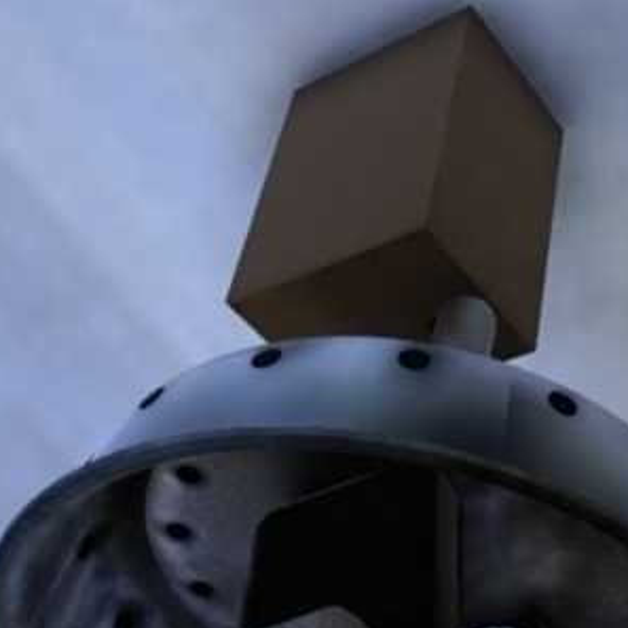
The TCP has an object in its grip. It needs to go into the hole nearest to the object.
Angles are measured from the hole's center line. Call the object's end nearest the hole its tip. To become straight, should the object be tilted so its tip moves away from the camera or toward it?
It should be tilted so its tip moves toward the camera.
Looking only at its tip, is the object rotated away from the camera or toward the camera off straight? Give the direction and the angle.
Away from the camera, 6°
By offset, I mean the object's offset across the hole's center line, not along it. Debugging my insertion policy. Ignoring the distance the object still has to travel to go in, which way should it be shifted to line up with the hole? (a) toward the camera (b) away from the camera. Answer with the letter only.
b
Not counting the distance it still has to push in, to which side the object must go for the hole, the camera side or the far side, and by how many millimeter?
To the far side, 8.4 mm.
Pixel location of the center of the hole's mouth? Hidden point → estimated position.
(456, 335)
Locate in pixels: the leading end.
(468, 313)
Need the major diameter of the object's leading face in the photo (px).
58 px
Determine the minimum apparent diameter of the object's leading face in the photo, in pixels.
43 px
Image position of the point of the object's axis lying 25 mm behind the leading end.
(436, 450)
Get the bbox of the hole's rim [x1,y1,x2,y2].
[424, 313, 487, 356]
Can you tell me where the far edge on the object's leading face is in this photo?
(464, 334)
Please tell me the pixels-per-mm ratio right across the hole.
7.2
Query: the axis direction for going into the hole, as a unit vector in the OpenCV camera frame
[0.13, -0.74, 0.66]
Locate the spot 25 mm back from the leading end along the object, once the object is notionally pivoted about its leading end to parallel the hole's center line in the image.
(442, 464)
